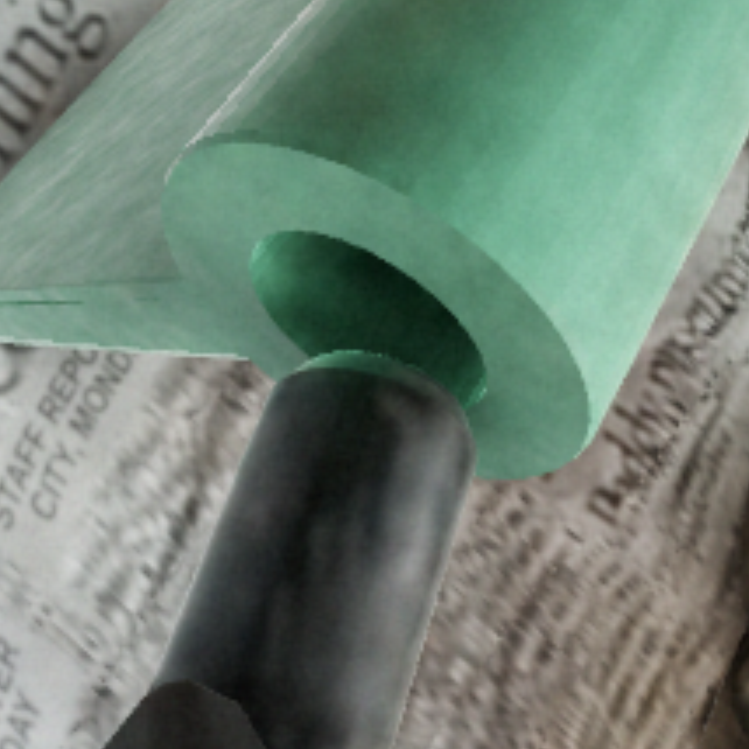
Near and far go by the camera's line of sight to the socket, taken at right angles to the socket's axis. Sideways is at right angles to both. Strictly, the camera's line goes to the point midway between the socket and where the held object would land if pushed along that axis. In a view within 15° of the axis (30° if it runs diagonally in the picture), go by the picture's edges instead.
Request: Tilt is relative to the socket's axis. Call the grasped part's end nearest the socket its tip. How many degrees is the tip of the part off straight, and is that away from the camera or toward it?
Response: 8°, away from the camera
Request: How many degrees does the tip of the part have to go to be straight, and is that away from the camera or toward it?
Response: 8°, toward the camera
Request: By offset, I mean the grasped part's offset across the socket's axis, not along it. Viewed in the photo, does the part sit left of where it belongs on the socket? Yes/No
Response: No
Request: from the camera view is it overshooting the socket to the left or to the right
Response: to the right
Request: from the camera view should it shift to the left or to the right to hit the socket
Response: to the left
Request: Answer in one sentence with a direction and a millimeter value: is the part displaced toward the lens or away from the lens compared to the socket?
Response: It is displaced 4.5 mm away from the lens.
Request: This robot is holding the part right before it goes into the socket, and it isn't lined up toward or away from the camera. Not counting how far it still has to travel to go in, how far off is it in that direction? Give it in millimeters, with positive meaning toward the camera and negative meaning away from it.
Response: -4.5 mm
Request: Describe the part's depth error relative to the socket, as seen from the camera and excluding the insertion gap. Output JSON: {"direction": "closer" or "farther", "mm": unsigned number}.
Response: {"direction": "farther", "mm": 4.5}
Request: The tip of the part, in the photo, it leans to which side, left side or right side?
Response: left
